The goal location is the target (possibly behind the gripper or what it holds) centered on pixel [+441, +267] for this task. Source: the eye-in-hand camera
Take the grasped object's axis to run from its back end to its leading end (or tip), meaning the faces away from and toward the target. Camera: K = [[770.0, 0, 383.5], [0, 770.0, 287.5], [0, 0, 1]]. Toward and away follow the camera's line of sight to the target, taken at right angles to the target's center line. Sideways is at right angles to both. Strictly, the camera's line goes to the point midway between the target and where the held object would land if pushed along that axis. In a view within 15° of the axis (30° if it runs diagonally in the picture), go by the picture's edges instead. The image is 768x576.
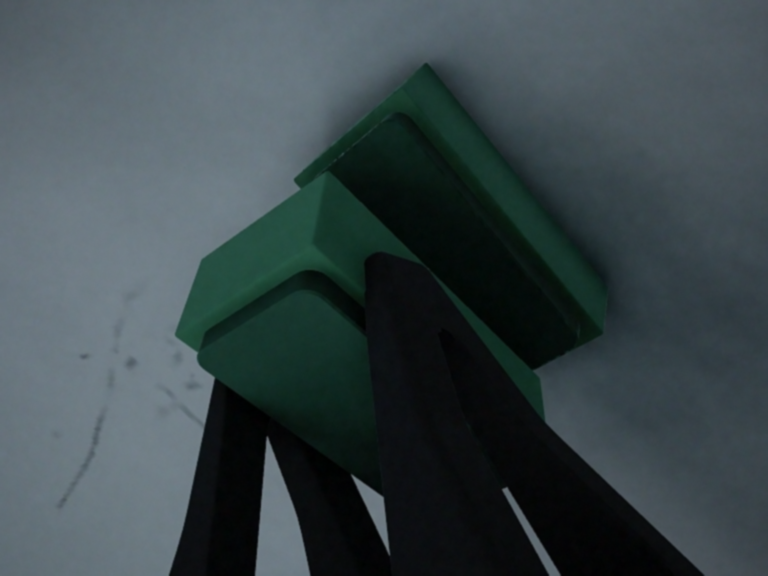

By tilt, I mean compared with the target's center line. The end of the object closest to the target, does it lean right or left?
It leans left.
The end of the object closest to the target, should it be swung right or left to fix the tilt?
It should be swung right.
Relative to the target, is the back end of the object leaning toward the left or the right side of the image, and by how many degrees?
Toward the right side, 17 degrees
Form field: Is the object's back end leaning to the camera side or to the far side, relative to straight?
The back end leans 6° to the far side.
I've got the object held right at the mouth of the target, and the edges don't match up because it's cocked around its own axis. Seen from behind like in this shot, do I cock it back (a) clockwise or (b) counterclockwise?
b
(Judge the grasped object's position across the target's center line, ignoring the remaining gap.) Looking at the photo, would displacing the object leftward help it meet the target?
No
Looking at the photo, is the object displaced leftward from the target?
Yes
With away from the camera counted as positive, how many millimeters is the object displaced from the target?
9.1 mm
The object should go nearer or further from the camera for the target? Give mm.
Nearer, 9.1 mm.
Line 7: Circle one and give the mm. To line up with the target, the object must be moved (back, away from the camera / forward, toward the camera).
Forward, toward the camera, 9.1 mm
